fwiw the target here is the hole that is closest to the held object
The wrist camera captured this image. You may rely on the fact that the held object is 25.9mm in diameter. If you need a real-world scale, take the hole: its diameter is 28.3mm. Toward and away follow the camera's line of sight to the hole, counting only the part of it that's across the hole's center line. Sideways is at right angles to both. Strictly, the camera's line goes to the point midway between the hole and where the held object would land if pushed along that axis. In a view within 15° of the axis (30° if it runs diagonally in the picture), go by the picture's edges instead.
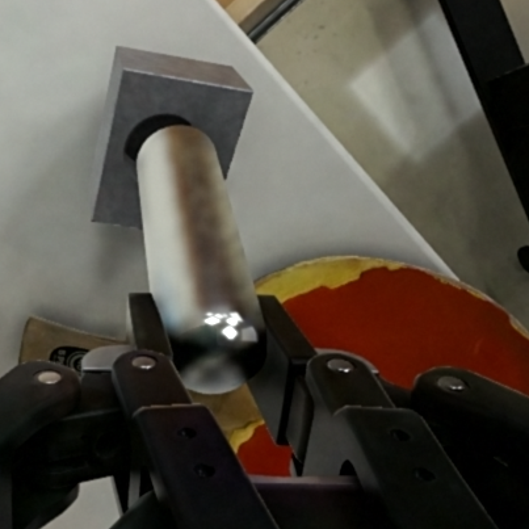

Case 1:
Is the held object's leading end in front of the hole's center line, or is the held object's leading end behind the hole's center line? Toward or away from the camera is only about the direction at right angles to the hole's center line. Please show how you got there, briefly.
Leading end at (175, 159), hole at (162, 152)
Gap along the axis ≈ 20.8 mm
Pushed straight in, it lands at (167, 138)
Its miss has a component of 11.0 px toward the viewer
Scale that way ≈ 2.64 px/mm
Offset = 11.0 / 2.64 = 4.2 mm
Answer: in front

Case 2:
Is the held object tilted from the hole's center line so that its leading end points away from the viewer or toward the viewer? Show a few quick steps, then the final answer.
Leading end at (175, 159)
50 mm back along its center line: (194, 253)
If it were straight, that would be at (200, 225)
The difference has a component of 25.8 px away from the viewer
At about 3.23 px/mm, that's 25.8 / 3.23 = 8.0 mm
Its rear end leans asin(8.0 / 50) = 9° that way, so its leading end points toward the viewer
Answer: toward

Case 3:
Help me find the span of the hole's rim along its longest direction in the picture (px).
80 px

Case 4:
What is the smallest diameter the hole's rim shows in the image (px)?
73 px

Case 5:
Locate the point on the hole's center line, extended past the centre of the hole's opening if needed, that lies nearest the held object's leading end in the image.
(169, 174)

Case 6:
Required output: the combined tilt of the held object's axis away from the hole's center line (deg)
10°
